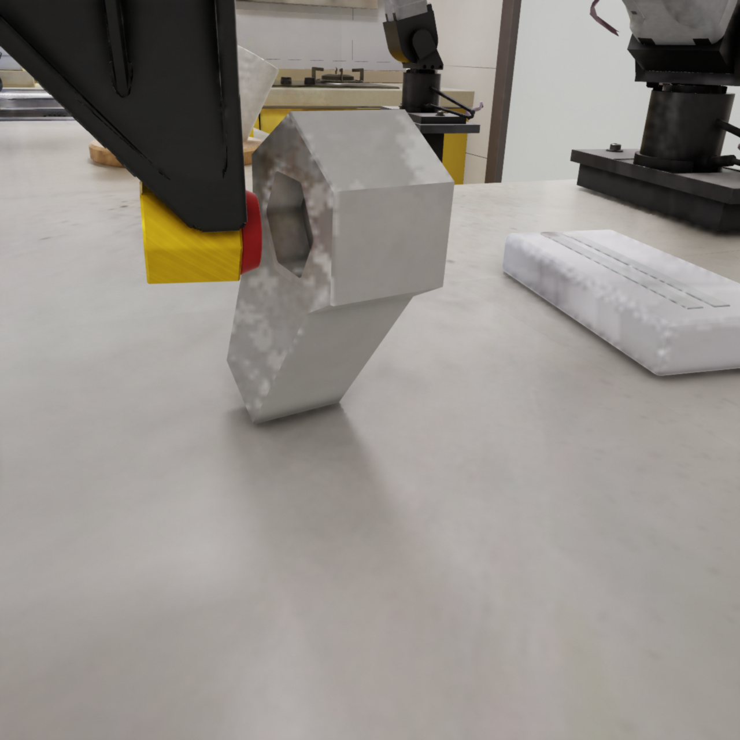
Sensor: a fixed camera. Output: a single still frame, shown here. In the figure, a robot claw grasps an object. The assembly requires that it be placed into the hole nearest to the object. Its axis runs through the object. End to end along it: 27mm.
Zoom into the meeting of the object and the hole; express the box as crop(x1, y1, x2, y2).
crop(80, 90, 330, 340)
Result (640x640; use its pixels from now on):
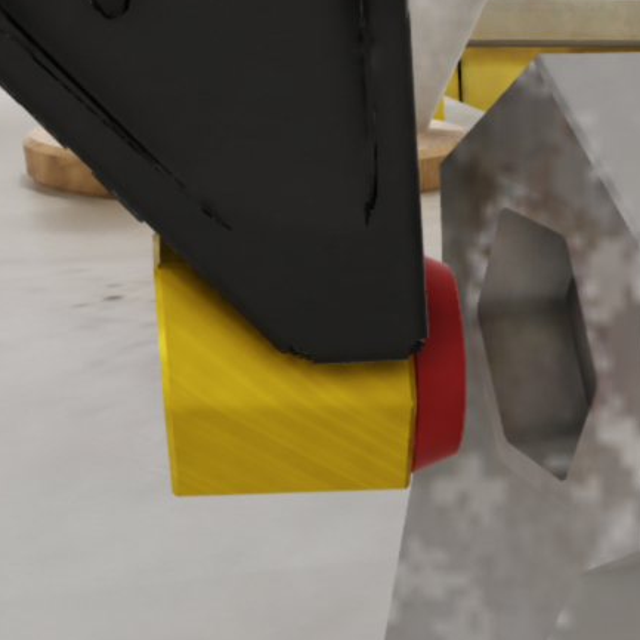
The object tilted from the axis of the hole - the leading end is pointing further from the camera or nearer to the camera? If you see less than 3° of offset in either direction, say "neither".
Nearer
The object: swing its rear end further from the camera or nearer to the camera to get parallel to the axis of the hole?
Nearer
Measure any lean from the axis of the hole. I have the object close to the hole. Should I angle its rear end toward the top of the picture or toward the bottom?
Bottom
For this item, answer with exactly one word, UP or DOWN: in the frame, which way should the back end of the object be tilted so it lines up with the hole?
DOWN
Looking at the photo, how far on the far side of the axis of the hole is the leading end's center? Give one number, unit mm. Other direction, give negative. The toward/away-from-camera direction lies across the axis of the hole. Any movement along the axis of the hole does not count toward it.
4
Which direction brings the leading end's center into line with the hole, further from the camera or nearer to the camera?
Nearer
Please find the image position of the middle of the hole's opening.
(533, 344)
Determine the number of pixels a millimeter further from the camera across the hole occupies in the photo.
4.2
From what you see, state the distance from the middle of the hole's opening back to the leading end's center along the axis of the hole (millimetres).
7
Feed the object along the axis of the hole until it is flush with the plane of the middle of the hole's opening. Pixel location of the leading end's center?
(516, 353)
